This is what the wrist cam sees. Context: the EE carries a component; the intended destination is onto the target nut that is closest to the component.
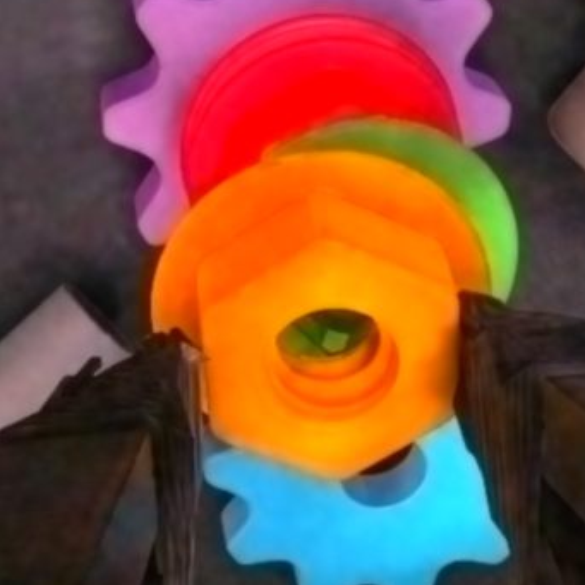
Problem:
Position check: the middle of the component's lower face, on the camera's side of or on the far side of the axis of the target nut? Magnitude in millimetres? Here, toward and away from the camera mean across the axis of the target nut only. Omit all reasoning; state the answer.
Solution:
camera's side, 4.6 mm
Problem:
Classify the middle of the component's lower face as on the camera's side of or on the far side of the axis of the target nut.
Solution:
camera's side
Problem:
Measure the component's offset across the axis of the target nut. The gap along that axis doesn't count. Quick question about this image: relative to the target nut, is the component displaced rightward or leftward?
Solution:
It's displaced leftward.
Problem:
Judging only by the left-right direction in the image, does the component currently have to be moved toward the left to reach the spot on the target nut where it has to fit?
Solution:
No
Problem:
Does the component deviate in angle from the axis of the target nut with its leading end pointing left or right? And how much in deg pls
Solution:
right, 4°
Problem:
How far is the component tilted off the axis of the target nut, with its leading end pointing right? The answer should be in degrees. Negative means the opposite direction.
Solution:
4
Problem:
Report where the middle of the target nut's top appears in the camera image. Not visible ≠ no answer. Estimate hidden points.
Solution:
(365, 271)
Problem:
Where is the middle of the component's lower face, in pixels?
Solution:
(321, 302)
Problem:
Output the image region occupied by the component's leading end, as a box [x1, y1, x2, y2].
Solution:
[151, 146, 488, 440]
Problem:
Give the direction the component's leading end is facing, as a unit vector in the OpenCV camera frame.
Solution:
[-0.04, -0.52, 0.86]
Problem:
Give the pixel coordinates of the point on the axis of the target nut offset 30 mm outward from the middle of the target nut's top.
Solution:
(425, 420)
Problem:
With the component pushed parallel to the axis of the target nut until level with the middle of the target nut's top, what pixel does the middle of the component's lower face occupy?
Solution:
(304, 253)
